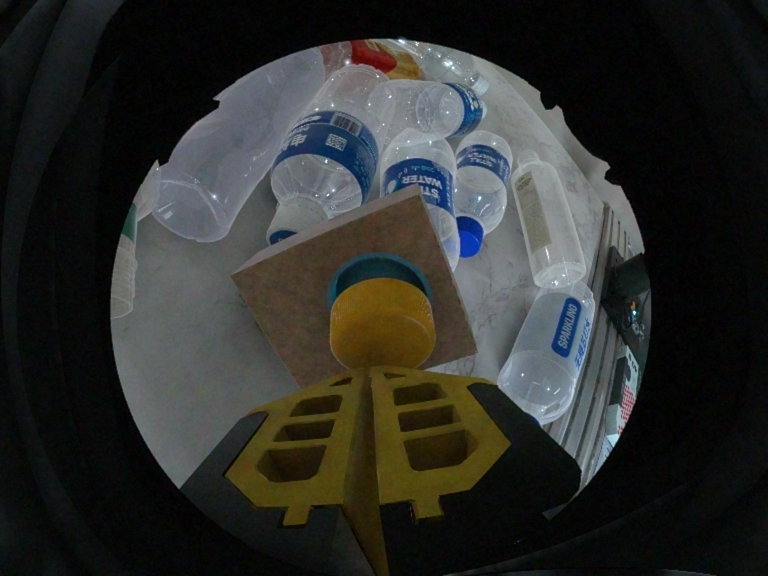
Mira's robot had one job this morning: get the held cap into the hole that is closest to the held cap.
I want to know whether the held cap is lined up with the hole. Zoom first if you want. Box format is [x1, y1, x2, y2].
[280, 200, 450, 370]
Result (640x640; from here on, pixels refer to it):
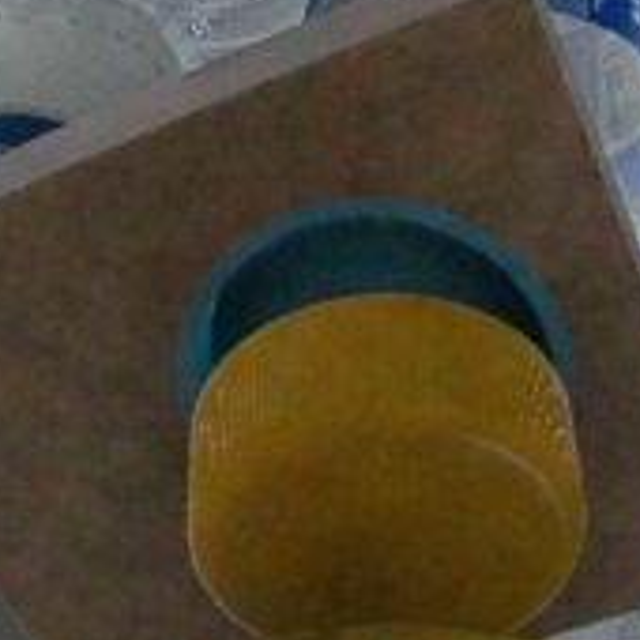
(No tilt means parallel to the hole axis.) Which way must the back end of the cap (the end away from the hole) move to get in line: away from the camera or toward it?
Toward it
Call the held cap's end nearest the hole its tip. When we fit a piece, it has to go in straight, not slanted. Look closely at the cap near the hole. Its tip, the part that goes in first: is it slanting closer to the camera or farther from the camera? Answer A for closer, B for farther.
A
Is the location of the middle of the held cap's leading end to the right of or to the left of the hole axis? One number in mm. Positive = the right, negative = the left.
1.6
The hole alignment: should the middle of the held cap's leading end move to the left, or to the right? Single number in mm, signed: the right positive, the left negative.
-1.6
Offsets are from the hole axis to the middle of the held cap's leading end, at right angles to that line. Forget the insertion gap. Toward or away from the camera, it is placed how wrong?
Too much toward the camera
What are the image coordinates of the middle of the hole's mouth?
(372, 388)
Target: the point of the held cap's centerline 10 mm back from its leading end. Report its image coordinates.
(387, 536)
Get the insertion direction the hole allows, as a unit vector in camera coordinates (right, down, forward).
[0.08, -0.41, 0.91]
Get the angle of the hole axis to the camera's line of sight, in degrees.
27.3
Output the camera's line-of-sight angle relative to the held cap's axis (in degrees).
43.7
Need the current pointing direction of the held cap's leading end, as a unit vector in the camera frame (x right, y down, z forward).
[-0.05, -0.63, 0.78]
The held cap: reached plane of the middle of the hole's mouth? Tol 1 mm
no
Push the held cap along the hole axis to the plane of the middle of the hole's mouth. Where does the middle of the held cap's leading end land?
(394, 369)
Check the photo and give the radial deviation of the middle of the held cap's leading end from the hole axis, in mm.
2.8
